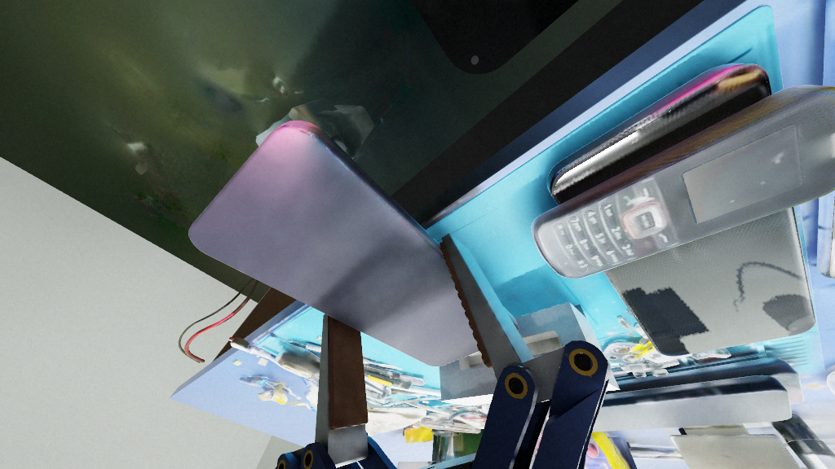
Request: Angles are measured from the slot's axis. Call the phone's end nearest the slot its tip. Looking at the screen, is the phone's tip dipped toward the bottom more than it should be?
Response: Yes

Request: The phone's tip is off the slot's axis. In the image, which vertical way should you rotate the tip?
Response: Up

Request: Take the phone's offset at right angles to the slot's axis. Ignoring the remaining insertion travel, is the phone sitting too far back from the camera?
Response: Yes.

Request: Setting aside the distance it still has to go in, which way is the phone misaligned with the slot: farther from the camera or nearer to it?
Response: Farther

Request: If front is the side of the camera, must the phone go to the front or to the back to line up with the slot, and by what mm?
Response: To the front, 18.0 mm.

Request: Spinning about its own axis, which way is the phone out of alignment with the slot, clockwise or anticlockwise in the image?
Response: It's out anticlockwise.
